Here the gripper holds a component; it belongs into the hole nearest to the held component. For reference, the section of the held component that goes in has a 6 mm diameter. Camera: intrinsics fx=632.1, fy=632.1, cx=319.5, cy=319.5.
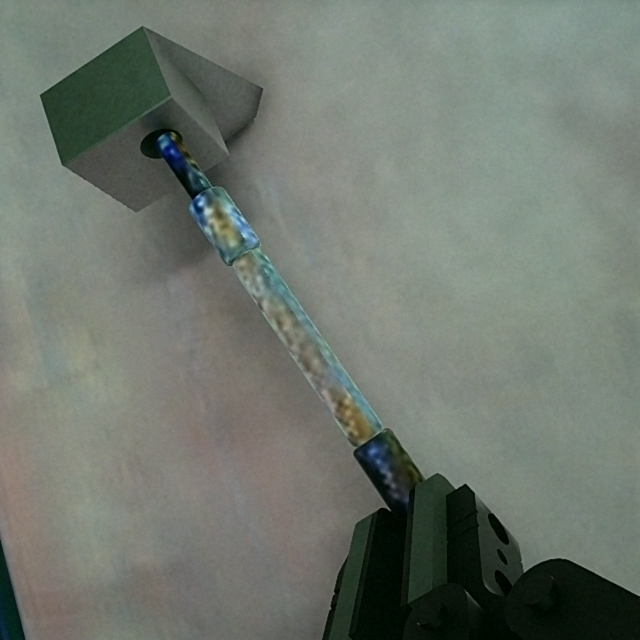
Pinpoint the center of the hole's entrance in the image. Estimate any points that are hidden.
(161,144)
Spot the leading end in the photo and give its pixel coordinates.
(164,138)
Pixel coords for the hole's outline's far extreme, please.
(166,157)
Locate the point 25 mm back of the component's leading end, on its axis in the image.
(217,216)
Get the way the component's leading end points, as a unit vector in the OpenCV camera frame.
[-0.56, -0.81, 0.15]
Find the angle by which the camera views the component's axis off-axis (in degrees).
61
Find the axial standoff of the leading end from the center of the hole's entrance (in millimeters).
1.1
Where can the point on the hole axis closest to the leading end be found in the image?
(163,147)
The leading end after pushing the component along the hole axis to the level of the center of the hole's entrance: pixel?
(163,134)
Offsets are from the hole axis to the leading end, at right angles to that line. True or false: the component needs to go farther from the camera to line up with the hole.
True
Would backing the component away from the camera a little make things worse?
No
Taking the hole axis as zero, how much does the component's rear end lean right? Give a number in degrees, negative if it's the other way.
+12
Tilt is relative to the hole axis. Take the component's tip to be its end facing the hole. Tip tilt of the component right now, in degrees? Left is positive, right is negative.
+12°
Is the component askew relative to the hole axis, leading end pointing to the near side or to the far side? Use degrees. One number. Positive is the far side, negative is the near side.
-9
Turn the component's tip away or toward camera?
away
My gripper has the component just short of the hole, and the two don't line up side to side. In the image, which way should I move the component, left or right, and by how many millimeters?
Left, 1.2 mm
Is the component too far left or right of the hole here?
right
